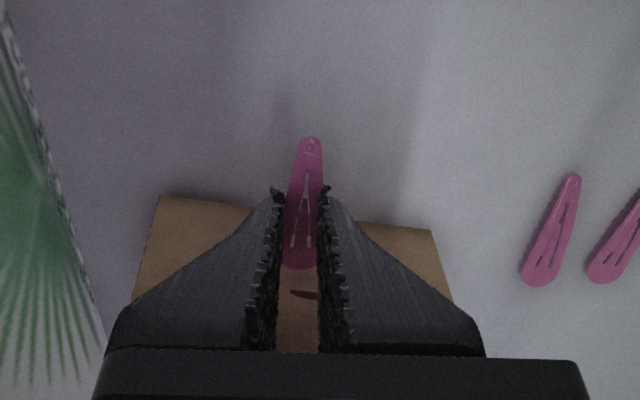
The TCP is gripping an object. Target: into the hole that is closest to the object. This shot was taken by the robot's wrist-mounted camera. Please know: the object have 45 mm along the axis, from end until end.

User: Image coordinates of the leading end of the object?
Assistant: (298, 269)
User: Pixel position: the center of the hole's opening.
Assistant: (314, 295)
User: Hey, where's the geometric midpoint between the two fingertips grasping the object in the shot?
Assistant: (301, 211)
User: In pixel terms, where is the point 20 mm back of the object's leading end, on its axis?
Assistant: (303, 217)
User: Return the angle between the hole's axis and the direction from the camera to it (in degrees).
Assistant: 50.9
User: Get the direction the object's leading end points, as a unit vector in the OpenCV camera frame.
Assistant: [-0.09, 0.73, 0.68]
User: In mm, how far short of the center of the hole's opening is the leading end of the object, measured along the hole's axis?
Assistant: 6 mm
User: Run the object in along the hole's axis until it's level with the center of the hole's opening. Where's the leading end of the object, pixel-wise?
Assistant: (294, 286)
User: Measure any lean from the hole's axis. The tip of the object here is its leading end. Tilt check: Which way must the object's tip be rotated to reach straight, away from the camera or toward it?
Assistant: The tip must be rotated 11.3° toward the camera.
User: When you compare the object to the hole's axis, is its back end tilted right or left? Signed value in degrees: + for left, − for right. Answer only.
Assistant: 4.1
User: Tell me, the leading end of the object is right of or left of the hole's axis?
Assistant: left
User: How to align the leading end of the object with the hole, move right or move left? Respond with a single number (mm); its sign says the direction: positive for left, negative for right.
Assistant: -6
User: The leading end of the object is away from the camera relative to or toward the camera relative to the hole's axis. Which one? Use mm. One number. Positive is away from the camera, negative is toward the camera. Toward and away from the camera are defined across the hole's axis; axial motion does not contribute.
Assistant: 2
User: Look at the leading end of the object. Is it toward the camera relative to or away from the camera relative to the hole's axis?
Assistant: away
